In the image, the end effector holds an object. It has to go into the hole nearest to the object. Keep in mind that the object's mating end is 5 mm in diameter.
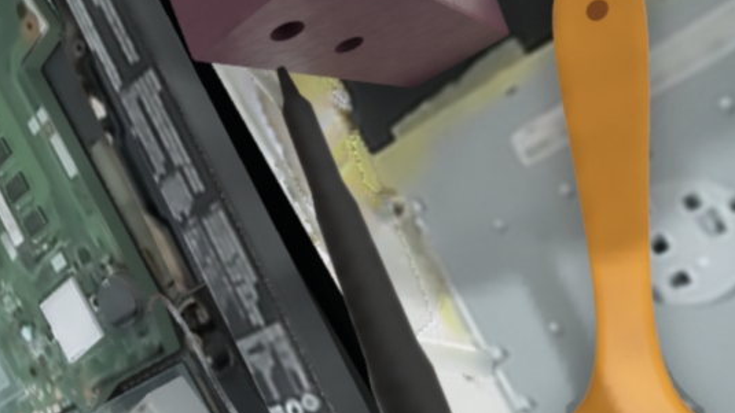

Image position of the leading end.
x=280, y=68

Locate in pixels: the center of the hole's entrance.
x=287, y=31

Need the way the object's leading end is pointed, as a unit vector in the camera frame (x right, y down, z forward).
[-0.37, -0.92, 0.12]

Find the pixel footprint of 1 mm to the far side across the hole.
2.8

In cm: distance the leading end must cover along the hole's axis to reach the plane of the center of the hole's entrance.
0.49 cm

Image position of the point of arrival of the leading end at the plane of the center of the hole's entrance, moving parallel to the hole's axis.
x=269, y=38

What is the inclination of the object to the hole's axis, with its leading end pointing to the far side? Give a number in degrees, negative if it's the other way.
8

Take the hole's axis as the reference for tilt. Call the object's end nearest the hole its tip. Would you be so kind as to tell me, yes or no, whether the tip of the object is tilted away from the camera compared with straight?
Yes

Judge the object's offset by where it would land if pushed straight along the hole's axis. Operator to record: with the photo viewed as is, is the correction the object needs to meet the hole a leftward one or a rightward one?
Rightward

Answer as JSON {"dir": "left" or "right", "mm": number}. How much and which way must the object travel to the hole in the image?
{"dir": "right", "mm": 3.0}

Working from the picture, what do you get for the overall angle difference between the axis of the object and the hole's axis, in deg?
8°
